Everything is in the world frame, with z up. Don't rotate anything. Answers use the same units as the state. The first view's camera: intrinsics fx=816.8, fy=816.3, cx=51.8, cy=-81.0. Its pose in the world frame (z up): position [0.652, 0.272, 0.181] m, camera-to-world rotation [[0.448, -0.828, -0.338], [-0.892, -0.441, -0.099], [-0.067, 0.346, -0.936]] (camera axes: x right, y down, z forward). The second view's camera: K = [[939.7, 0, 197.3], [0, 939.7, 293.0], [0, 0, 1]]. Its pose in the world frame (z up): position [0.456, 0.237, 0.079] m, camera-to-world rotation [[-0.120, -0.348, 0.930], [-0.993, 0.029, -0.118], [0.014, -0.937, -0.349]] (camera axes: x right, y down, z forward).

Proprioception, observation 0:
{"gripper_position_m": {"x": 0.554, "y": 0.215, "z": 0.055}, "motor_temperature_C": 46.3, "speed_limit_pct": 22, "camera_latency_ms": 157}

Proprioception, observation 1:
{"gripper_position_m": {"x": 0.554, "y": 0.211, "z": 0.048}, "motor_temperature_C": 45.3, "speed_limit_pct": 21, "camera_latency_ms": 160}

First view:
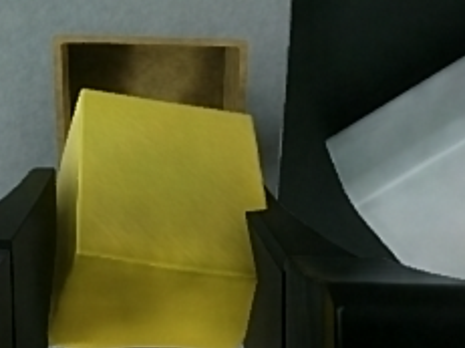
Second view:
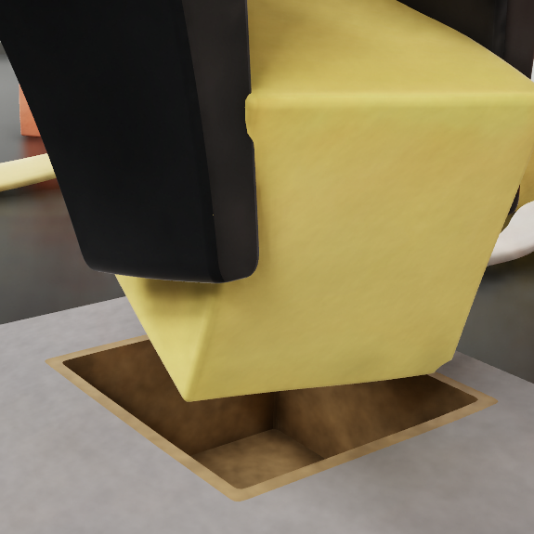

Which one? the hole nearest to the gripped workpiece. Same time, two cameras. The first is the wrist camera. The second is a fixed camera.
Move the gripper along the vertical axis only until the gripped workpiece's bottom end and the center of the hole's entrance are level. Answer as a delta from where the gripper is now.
{"x": 0.000, "y": 0.000, "z": -0.012}
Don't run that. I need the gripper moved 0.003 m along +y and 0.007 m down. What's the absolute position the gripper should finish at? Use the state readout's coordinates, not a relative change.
{"x": 0.554, "y": 0.214, "z": 0.041}
